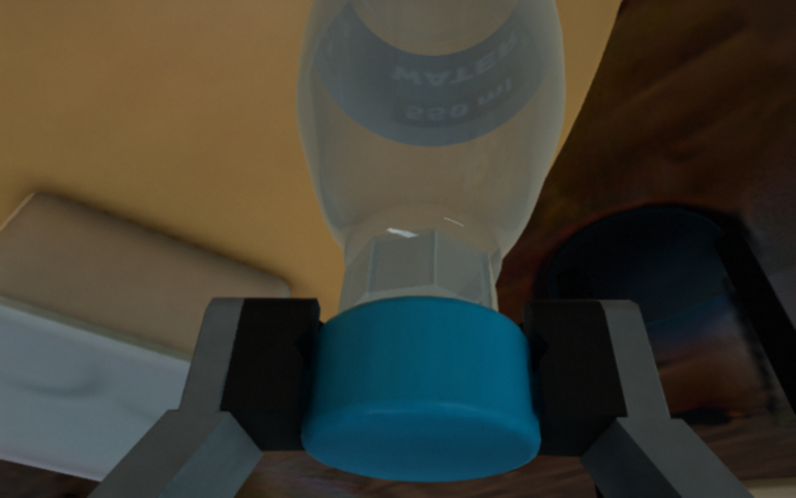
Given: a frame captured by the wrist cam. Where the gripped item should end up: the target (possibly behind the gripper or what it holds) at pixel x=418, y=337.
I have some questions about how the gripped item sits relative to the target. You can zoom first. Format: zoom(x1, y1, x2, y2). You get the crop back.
zoom(260, 90, 580, 410)
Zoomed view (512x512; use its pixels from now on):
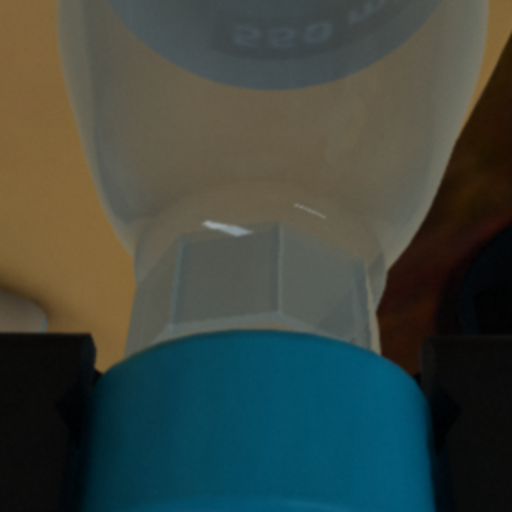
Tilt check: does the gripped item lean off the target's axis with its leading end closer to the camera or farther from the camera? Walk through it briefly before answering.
If it were straight, the gripped item would be seen about 56° from end-on
It's seen about 64° from end-on
Its tail end leans 64 - 56 = 8° farther from the camera, so its leading end points closer to the camera
Final answer: Closer
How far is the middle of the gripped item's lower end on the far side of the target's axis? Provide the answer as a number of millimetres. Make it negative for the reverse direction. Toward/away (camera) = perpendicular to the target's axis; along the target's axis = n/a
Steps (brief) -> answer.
Leading end at (256,413), target at (253,396)
Gap along the axis ≈ 3.4 mm
Pushed straight on, it lands at (257,383)
Its miss has a component of 13.8 px closer to the camera
Scale that way ≈ 6.15 px/mm
Offset = 13.8 / 6.15 = 2.2 mm
Final answer: -2.2
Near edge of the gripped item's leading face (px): (260,322)
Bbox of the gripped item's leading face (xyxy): [86, 322, 430, 480]
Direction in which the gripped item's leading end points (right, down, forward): [0.03, -0.80, 0.60]
